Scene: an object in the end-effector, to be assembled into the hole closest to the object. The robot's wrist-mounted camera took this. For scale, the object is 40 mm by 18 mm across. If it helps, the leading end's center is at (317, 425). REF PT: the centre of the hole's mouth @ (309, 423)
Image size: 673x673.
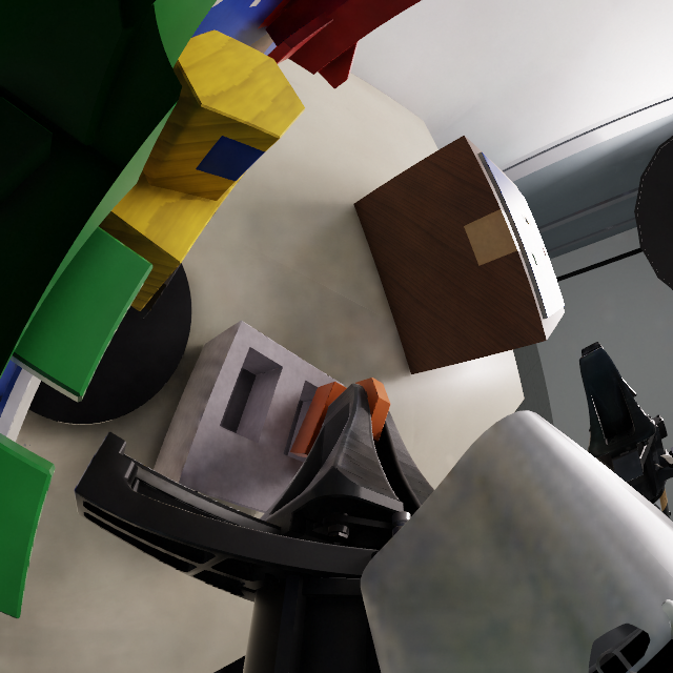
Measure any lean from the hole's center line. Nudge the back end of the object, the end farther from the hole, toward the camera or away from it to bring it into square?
Away from it

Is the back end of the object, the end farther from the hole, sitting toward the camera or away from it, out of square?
Toward the camera

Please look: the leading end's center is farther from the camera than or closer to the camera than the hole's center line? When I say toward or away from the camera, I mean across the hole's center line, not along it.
farther

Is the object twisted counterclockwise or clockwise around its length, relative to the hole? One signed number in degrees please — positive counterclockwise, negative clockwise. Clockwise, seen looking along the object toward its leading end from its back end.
-5

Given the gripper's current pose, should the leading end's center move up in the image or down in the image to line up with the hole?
up

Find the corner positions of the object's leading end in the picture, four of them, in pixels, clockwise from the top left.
(317, 386), (343, 401), (318, 465), (289, 452)

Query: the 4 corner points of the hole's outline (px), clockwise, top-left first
(305, 379), (332, 396), (314, 466), (283, 454)

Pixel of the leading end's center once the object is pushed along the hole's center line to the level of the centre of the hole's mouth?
(312, 426)
